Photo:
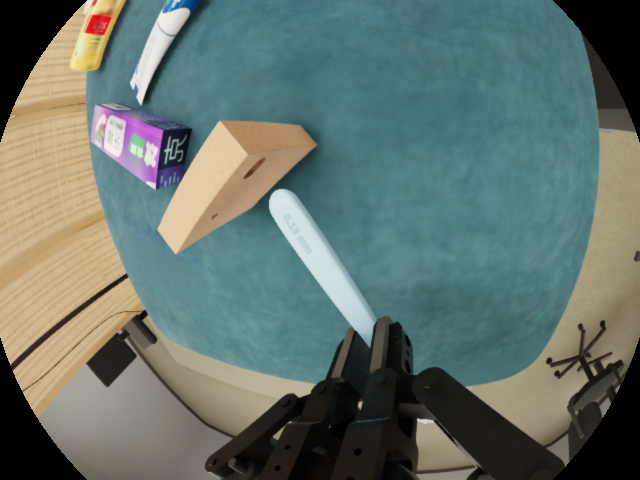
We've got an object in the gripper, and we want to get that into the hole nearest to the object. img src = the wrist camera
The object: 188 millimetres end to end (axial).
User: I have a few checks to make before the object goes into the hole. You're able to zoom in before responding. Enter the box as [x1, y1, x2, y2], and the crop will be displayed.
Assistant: [170, 90, 370, 290]
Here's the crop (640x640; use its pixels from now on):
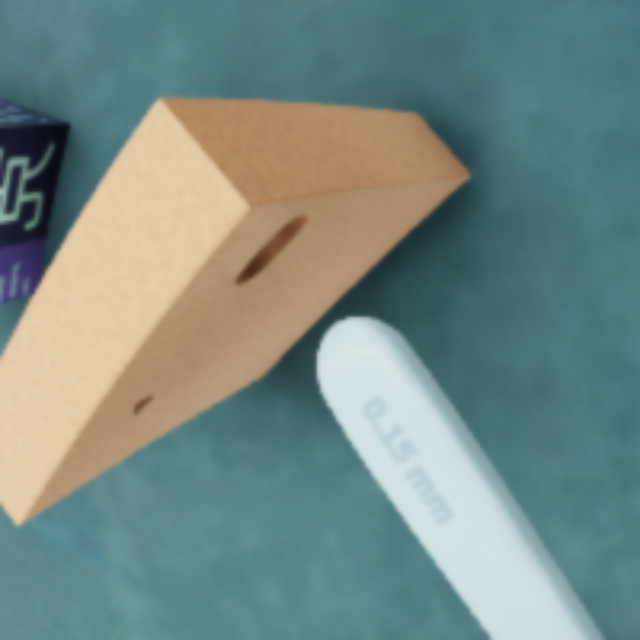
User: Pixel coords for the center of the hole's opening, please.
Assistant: (271, 250)
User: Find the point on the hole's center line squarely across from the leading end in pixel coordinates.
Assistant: (338, 330)
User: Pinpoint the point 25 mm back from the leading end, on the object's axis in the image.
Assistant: (431, 471)
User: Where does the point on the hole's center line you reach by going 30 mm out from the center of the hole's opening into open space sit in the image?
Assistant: (395, 398)
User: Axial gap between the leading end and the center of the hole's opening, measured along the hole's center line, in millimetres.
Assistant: 16 mm
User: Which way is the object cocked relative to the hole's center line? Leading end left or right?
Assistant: Right
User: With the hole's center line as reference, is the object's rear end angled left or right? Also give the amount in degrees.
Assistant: 7° left
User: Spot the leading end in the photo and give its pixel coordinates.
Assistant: (336, 323)
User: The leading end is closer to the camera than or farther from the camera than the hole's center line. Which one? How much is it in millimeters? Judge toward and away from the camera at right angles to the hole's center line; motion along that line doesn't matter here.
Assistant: 7 mm closer
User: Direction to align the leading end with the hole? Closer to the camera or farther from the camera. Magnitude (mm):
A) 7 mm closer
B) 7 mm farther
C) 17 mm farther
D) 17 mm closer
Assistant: B
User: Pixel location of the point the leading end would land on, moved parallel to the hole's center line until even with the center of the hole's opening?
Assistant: (265, 238)
